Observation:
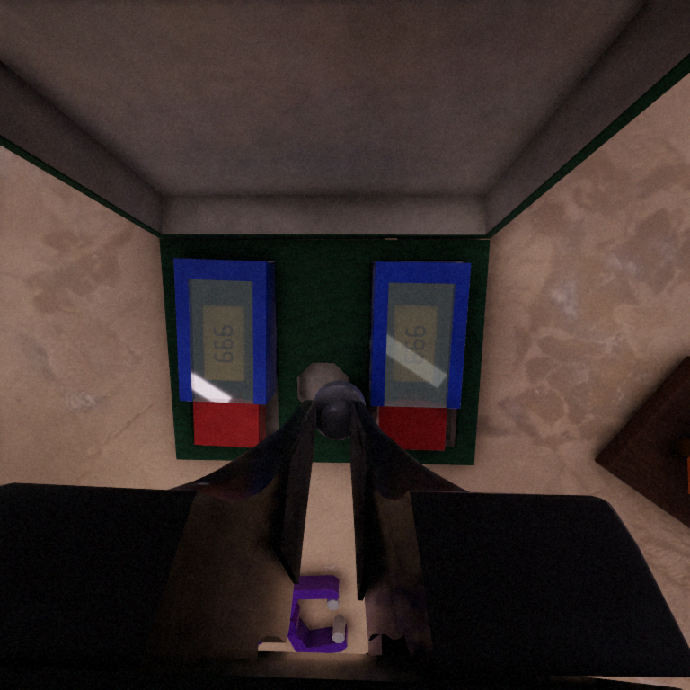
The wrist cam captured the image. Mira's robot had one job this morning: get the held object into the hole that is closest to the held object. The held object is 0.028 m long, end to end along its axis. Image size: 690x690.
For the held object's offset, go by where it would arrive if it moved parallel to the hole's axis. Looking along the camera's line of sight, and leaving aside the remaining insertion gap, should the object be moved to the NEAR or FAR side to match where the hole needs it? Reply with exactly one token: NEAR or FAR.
NEAR
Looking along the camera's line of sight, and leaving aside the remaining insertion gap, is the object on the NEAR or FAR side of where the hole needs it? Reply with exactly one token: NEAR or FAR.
FAR
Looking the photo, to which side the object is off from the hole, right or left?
Right
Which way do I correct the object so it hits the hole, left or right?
left
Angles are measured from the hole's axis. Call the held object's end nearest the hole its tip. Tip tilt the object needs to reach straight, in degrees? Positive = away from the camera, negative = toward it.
-3°
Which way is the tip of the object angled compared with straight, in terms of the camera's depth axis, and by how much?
Away from the camera, 3°
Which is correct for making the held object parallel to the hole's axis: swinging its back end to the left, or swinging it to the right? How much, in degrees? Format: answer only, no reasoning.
0°
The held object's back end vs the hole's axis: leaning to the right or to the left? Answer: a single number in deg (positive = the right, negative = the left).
0
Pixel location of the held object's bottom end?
x=339, y=405
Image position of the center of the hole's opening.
x=322, y=388
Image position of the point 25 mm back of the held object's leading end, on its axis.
x=337, y=422
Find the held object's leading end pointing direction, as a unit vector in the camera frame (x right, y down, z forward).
[0.01, -0.10, 0.99]
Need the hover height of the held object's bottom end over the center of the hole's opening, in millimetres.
18.1 mm
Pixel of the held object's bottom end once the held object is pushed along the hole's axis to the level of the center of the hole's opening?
x=340, y=394
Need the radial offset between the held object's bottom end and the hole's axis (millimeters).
10.4 mm
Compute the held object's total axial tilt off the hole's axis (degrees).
3°
